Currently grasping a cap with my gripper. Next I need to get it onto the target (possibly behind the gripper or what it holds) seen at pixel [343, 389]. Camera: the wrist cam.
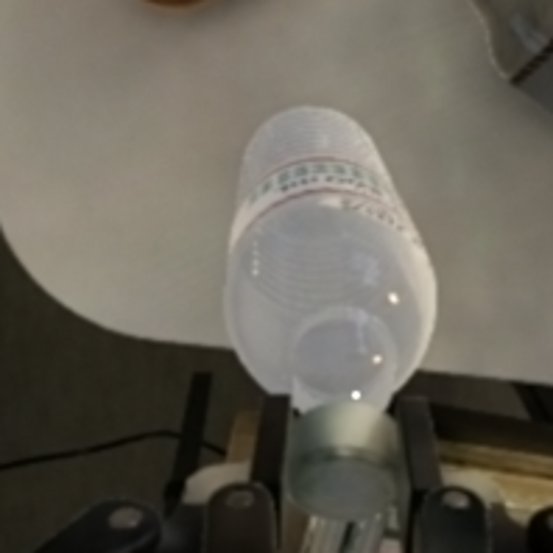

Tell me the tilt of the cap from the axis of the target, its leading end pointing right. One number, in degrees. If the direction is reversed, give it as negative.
8
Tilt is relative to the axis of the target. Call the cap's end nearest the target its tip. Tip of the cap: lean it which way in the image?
Left
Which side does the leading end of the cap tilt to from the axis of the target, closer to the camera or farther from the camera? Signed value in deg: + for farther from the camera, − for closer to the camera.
-14
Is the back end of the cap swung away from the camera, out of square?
Yes
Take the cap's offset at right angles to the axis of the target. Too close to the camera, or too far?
Too far.
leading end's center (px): [345, 440]
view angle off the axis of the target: 32°
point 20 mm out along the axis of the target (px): [351, 438]
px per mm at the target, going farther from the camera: 3.6
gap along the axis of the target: 6.8 mm
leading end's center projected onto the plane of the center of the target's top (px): [342, 424]
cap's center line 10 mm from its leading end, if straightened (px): [348, 466]
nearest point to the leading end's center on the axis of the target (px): [345, 404]
